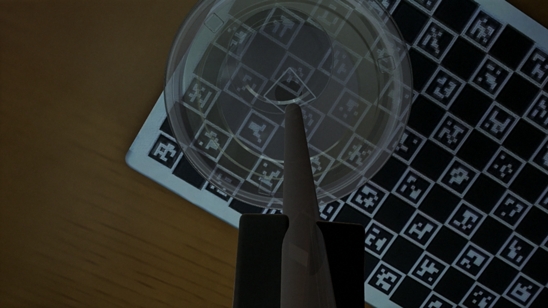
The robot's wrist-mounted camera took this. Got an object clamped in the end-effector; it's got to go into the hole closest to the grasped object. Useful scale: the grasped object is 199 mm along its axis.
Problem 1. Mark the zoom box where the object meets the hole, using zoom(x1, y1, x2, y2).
zoom(250, 50, 350, 150)
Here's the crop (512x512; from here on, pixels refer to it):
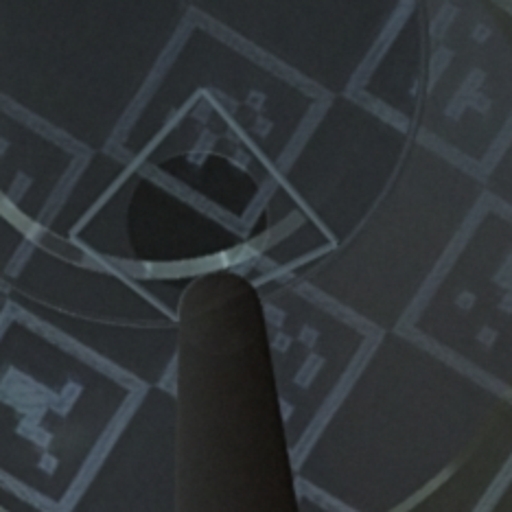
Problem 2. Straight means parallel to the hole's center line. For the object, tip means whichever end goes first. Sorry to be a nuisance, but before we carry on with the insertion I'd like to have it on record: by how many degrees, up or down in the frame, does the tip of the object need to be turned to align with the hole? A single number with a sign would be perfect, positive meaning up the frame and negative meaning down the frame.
+4.1°
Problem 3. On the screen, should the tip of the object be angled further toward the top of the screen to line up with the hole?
Yes
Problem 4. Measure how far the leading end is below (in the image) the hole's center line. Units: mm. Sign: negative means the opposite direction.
2.0
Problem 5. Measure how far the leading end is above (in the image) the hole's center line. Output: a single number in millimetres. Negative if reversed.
-2.0
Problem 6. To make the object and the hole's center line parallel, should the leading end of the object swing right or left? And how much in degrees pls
0.7° left
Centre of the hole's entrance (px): (211, 210)
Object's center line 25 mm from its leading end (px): (224, 363)
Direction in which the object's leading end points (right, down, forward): [0.02, -0.19, 0.98]
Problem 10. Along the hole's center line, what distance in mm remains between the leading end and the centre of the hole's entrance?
Unclear from nearly end-on: probably 22 to 50 mm. A look from the side would help.
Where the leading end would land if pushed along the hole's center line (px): (212, 234)
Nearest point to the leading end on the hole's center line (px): (219, 285)
